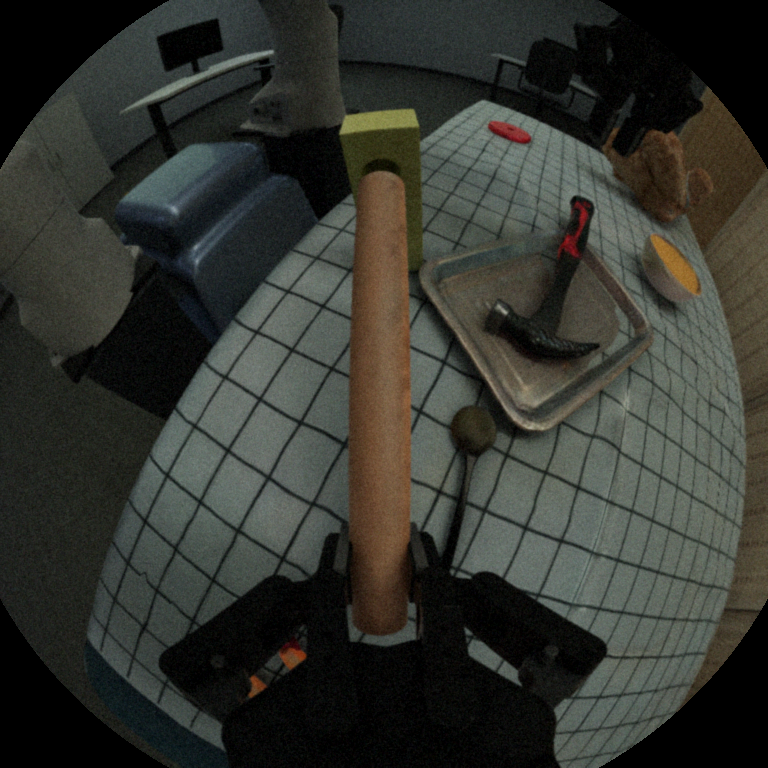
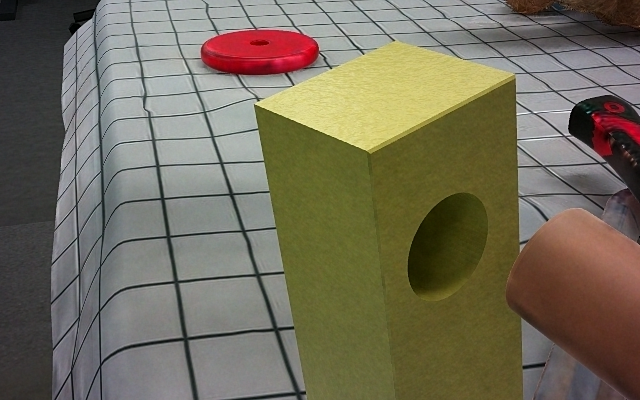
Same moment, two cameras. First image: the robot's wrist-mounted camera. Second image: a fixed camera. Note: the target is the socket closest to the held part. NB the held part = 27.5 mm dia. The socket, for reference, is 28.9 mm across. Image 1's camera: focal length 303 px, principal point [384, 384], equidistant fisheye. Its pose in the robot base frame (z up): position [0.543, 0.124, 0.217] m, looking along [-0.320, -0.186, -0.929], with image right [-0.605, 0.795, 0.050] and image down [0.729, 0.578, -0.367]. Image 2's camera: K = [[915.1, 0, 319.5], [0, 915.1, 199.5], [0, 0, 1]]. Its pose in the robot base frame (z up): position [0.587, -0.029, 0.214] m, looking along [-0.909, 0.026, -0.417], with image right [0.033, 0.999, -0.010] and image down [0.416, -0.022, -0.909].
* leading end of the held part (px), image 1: [381, 186]
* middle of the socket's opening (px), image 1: [381, 176]
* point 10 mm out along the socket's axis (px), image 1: [381, 183]
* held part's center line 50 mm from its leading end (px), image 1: [380, 251]
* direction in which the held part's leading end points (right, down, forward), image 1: [0.00, -0.99, 0.15]
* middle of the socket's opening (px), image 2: [449, 247]
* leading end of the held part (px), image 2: [545, 258]
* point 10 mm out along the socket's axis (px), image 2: [479, 262]
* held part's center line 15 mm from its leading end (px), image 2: [599, 296]
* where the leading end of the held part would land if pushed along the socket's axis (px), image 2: [449, 215]
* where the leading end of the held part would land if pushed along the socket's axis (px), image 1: [381, 165]

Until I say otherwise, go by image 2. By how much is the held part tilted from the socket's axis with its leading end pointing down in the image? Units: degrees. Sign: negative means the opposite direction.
-10

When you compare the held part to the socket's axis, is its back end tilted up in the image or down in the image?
down

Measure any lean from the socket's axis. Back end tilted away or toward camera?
away

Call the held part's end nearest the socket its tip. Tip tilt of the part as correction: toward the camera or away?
As correction, the tip should be tilted 7° away from the camera.

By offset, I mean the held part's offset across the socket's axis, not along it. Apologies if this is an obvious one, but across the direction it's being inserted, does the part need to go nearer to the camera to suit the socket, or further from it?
further

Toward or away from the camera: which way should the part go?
Away from the camera
